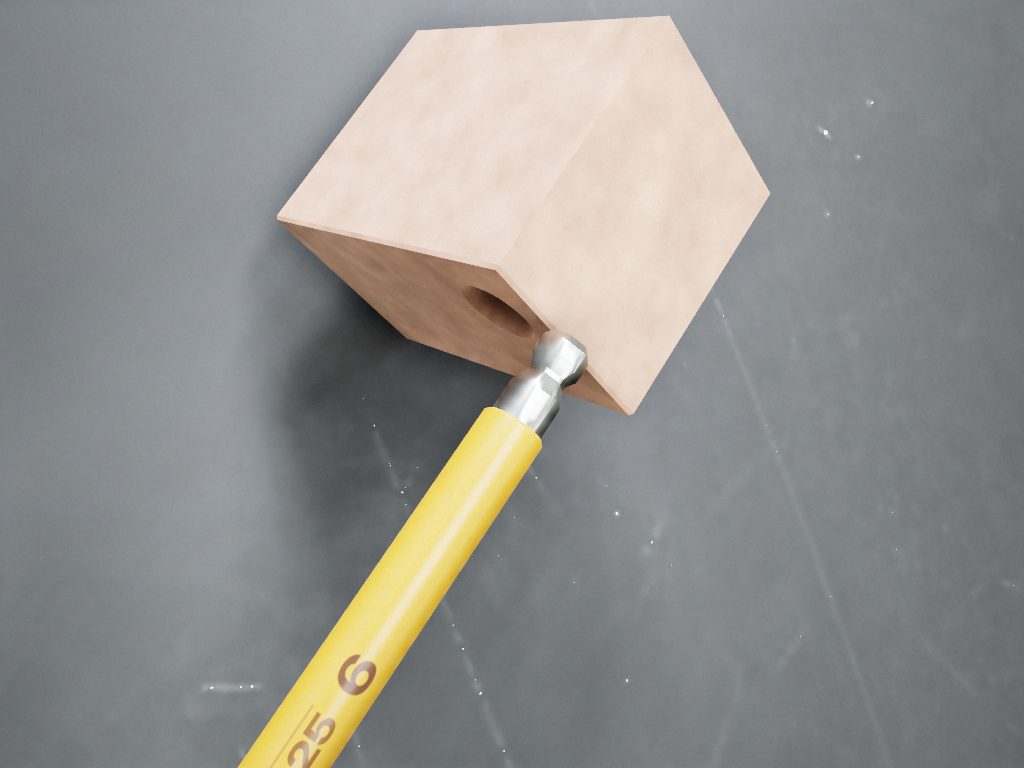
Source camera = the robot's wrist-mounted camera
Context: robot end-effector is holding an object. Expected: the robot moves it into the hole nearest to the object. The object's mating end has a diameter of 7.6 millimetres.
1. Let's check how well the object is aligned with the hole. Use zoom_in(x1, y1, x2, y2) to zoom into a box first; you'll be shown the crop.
zoom_in(350, 160, 800, 610)
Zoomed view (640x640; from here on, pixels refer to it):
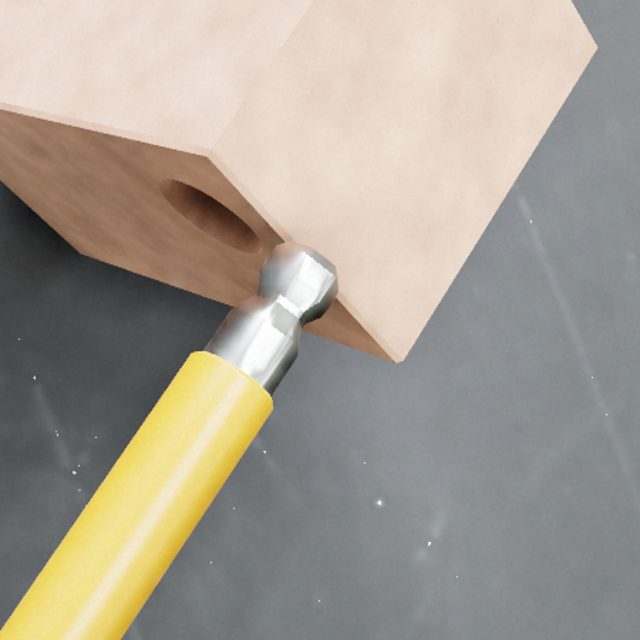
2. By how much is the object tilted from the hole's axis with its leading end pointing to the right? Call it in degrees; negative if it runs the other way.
1
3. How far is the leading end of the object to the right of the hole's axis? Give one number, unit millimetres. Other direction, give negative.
9.0
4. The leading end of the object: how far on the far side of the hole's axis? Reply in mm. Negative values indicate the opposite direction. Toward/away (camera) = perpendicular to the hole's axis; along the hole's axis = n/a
-9.0
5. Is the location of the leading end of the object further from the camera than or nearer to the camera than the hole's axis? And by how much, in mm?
Nearer, 9.0 mm
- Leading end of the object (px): [314, 259]
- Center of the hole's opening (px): [210, 216]
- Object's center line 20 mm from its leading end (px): [173, 467]
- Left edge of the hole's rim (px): [158, 182]
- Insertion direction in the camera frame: [0.54, -0.81, 0.22]
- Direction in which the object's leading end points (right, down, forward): [0.55, -0.80, 0.25]
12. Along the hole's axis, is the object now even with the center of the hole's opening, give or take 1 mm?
Yes
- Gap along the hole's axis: 0.7 mm
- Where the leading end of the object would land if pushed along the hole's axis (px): [318, 252]
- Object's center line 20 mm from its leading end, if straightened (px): [176, 471]
